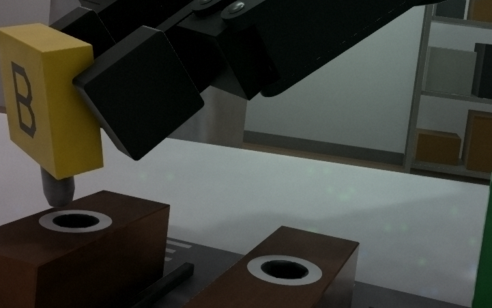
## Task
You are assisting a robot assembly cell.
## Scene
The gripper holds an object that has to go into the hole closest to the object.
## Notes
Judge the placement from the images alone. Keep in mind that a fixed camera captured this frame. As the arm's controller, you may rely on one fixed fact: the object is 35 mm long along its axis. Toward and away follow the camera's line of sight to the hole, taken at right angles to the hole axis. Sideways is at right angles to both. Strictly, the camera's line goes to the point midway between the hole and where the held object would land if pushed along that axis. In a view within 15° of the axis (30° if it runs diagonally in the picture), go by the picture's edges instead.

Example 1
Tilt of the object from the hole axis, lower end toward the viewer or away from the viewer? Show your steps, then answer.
If it were straight, the object would be seen about 73° from end-on
It's seen about 65° from end-on
Its top leans 73 - 65 = 8° toward the viewer, so its lower end points away from the viewer
So: Away
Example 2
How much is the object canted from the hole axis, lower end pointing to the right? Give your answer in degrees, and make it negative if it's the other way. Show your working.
Lower end at (60, 203)
30 mm back along its center line: (44, 61)
If it were straight, that would be at (73, 58)
The difference has a component of 28.4 px to the left
At about 5.53 px/mm, that's 28.4 / 5.53 = 5.1 mm
Its top leans asin(5.1 / 30) = 10° that way, so its lower end points to the right
So: 10
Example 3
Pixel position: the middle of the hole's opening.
(76, 220)
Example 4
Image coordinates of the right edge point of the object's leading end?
(74, 201)
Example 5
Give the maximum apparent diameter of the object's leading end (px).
27 px
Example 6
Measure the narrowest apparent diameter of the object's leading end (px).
11 px
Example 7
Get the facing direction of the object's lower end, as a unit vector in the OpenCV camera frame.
[-0.01, 0.96, 0.29]
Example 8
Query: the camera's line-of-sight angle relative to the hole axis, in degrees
71 deg
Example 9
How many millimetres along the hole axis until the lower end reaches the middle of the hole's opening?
3.0 mm
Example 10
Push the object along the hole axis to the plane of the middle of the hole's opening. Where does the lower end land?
(59, 217)
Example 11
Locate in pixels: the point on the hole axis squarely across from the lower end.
(77, 206)
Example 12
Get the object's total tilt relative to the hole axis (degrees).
13 deg
